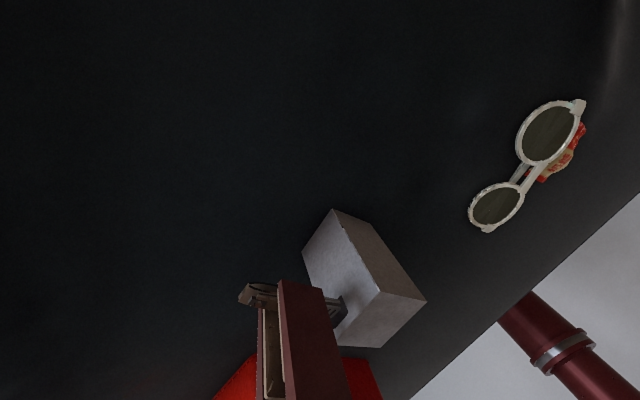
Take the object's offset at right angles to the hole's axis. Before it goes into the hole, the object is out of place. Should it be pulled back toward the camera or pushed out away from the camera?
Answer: Pushed out
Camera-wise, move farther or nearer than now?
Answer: Farther
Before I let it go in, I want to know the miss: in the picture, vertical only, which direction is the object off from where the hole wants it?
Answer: Up
